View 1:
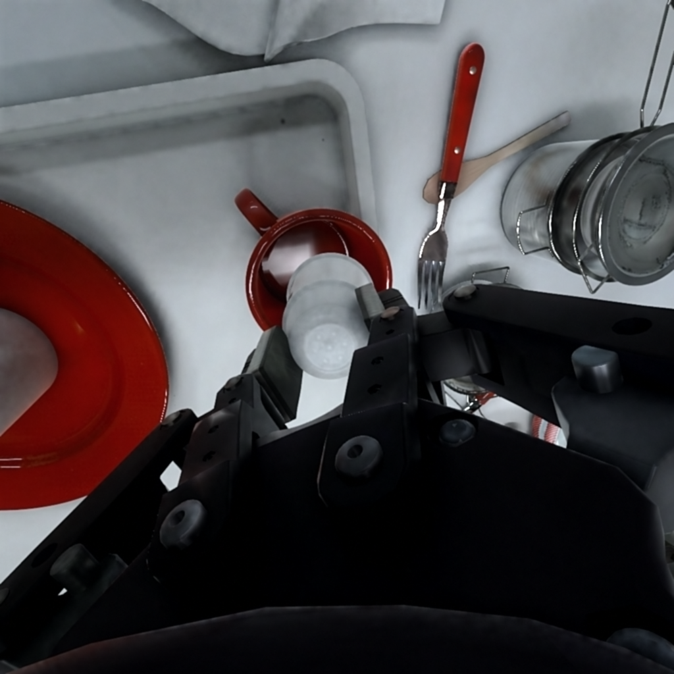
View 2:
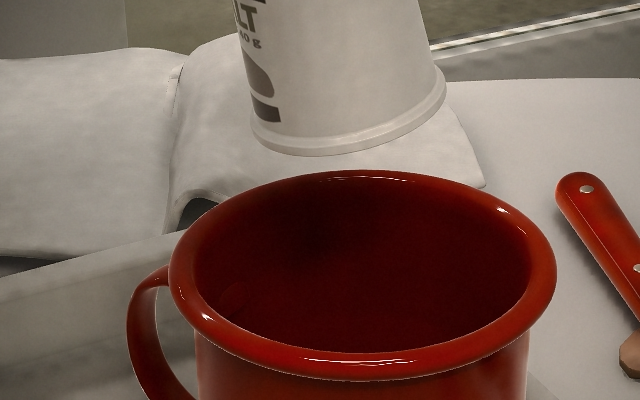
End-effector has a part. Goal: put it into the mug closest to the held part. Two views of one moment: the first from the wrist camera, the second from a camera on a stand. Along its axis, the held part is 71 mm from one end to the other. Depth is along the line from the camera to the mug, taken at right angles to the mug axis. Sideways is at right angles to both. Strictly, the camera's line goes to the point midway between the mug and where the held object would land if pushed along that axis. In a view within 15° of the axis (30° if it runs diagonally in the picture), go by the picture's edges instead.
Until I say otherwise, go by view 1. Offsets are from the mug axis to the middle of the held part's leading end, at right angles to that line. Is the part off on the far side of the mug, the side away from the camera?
No
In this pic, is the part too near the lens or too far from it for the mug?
Too near
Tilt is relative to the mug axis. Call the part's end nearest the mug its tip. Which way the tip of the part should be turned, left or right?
It should be turned to the left.
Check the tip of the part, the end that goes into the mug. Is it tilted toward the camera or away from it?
Away from it
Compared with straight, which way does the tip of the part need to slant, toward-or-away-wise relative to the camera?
Toward the camera
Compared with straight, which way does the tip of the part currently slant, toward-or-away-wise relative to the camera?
Away from the camera
